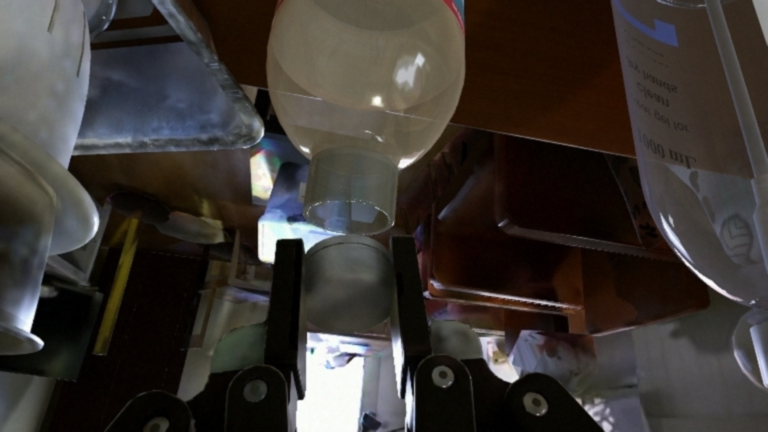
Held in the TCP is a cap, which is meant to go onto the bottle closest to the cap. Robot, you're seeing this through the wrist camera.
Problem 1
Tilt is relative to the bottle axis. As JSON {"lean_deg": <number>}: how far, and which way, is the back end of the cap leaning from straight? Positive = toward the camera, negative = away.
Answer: {"lean_deg": 26.5}
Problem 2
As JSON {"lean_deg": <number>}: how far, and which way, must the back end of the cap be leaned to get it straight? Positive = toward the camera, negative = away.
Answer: {"lean_deg": -26.5}
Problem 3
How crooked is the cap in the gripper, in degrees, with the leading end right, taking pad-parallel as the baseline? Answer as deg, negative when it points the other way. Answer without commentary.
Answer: -0.8
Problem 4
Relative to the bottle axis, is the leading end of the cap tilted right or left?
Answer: left
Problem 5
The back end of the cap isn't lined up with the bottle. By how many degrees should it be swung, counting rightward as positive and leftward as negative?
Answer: -6.8°
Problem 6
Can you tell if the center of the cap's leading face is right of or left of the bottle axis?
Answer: right
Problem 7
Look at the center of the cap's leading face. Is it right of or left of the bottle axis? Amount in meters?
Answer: 0.001 m right
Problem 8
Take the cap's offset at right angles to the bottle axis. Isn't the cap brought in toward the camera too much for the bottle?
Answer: No
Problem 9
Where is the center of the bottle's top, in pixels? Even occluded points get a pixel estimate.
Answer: (348, 218)
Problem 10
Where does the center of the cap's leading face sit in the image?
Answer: (346, 266)
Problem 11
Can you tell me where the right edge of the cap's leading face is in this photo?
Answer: (391, 267)
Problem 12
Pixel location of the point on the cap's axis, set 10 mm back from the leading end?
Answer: (348, 292)
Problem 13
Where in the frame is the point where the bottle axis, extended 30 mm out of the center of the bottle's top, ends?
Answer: (335, 325)
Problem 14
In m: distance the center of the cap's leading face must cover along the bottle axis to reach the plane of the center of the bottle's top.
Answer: 0.010 m
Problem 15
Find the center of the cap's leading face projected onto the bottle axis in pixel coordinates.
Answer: (344, 253)
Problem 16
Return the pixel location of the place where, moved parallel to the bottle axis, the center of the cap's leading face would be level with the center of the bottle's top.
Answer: (350, 233)
